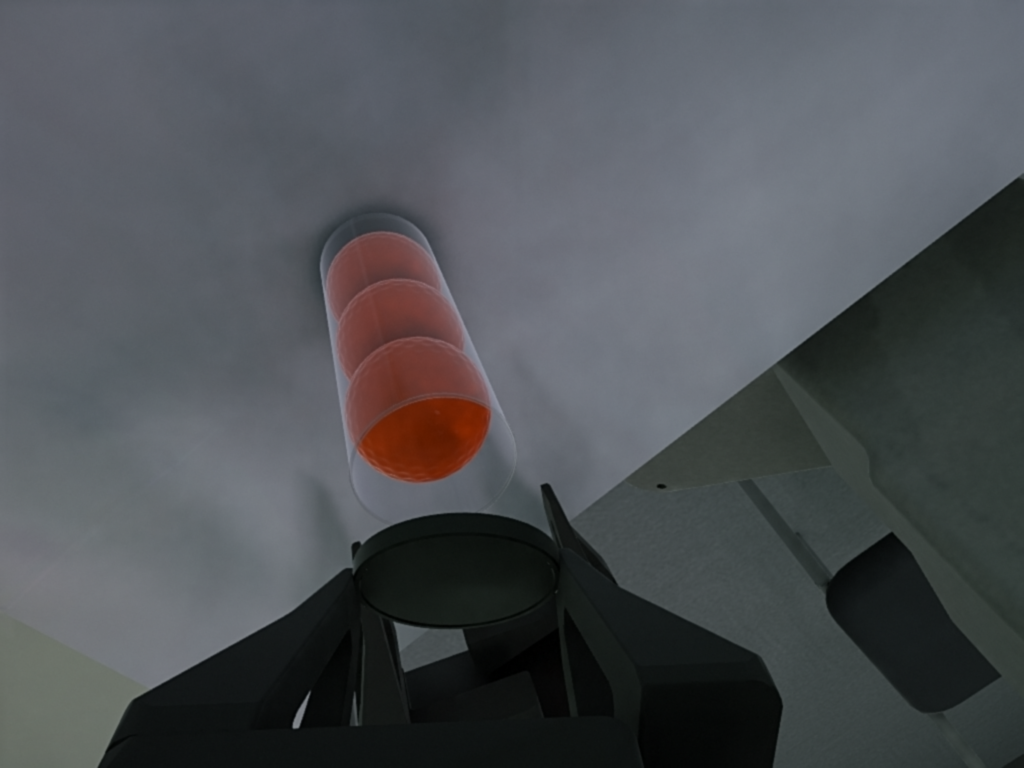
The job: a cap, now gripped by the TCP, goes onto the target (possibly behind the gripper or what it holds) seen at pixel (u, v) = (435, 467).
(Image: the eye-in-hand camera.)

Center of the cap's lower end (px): (457, 566)
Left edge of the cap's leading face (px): (355, 576)
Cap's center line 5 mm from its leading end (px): (458, 586)
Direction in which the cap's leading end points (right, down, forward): [-0.06, -0.77, 0.64]
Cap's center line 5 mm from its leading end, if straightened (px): (461, 581)
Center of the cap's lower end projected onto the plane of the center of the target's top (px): (428, 461)
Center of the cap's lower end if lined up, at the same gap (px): (465, 572)

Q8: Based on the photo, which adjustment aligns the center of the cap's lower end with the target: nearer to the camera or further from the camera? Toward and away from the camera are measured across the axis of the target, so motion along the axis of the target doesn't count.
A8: Further

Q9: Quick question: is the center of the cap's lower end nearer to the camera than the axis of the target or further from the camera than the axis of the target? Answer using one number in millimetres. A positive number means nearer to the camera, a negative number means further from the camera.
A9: 3

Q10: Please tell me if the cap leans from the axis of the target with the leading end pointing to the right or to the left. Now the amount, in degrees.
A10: Right, 13°

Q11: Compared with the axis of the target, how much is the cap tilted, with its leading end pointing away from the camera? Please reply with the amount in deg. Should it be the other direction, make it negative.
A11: -16

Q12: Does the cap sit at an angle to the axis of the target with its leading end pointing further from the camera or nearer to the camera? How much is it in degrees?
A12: Nearer, 16°
